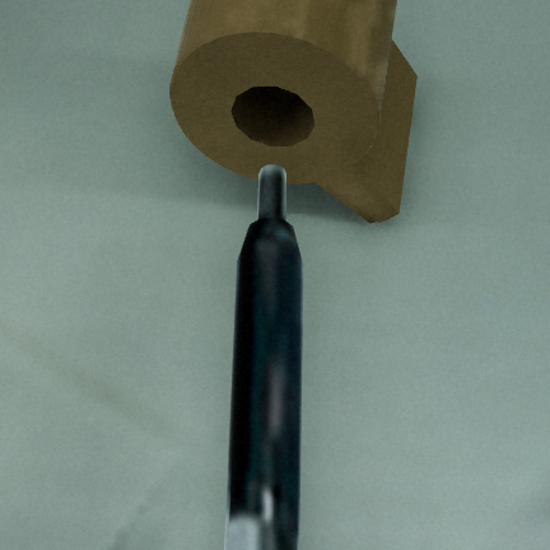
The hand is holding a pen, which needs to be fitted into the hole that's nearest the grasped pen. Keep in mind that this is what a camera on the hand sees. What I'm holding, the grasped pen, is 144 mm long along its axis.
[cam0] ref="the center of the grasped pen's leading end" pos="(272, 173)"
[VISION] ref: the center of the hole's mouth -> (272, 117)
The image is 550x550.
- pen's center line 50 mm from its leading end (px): (264, 458)
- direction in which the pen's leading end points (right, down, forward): [0.03, -0.95, 0.33]
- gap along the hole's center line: 10.4 mm
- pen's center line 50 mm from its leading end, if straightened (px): (218, 459)
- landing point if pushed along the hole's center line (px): (282, 122)

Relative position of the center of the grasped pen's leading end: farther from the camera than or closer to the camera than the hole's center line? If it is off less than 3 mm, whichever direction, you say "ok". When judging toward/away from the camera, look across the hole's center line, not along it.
ok

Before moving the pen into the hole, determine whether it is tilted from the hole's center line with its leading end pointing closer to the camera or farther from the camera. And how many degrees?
farther, 4 deg

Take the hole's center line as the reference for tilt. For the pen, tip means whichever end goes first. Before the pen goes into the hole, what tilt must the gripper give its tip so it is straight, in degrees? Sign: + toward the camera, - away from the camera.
+4°

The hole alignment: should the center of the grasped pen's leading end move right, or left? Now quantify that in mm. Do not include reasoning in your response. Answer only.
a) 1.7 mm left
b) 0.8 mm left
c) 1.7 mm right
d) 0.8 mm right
a

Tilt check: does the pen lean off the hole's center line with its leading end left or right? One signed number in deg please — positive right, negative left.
-7

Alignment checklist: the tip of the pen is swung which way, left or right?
left
